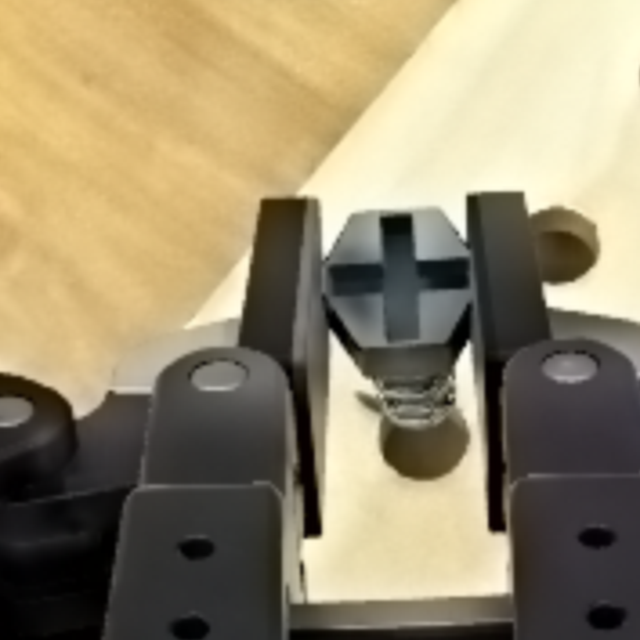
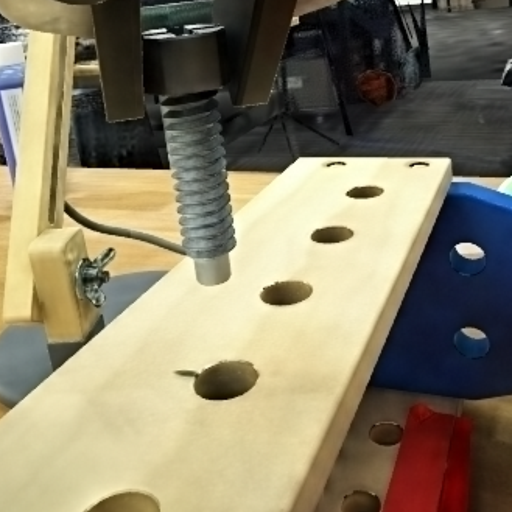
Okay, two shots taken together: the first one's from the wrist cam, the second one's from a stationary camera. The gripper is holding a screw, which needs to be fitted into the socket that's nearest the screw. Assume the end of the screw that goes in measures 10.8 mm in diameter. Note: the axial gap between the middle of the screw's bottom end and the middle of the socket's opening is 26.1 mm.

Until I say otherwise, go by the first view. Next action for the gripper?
Shift the screw 3.5 mm away from the viewer. Then slide it straight in.

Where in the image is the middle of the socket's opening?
(423, 436)

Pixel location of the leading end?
(418, 407)

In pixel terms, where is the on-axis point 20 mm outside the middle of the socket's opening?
(416, 397)

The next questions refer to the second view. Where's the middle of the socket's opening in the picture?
(225, 379)

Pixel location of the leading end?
(214, 278)

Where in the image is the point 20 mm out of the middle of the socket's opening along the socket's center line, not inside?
(212, 298)

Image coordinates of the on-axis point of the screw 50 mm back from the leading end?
(180, 37)

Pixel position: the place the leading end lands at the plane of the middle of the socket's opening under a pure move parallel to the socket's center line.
(231, 387)

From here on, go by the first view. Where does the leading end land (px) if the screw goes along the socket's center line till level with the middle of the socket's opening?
(427, 457)

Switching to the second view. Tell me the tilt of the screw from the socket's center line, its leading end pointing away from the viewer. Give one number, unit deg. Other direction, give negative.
1

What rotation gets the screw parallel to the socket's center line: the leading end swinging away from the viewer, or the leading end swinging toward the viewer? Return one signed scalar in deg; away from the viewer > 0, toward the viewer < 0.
-1

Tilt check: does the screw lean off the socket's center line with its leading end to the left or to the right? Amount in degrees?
left, 1°
